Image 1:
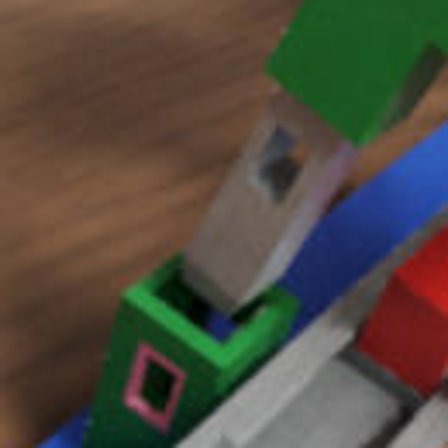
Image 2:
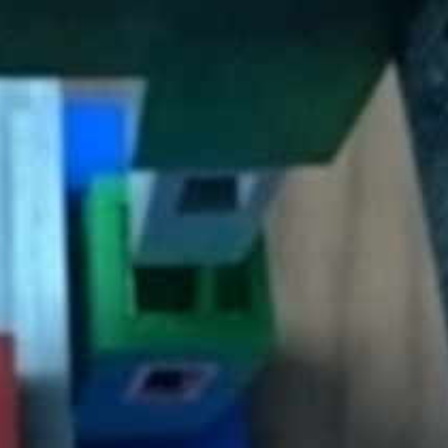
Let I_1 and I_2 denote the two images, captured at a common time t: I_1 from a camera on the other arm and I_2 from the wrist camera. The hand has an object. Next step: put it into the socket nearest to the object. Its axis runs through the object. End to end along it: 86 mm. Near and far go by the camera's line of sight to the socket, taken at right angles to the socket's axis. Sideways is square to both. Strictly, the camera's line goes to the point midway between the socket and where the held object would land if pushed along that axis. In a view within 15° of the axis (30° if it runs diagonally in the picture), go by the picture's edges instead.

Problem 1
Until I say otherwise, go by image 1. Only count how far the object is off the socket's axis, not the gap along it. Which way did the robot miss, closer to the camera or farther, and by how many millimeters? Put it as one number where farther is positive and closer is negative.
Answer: -3.1 mm
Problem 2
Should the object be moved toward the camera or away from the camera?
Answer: away from the camera
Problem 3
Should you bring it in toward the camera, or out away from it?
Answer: Out away from it
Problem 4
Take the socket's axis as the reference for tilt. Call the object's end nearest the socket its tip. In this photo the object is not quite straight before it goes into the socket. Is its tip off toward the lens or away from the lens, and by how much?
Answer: Toward the lens, 3°
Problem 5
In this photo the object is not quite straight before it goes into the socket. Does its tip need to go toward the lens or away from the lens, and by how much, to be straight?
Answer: Away from the lens, 3°
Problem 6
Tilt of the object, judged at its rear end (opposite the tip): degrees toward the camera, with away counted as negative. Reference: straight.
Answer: -3°
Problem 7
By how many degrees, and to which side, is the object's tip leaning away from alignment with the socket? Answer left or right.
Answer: 8 degrees, left
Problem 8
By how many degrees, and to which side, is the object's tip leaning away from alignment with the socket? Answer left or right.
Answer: 8 degrees, left
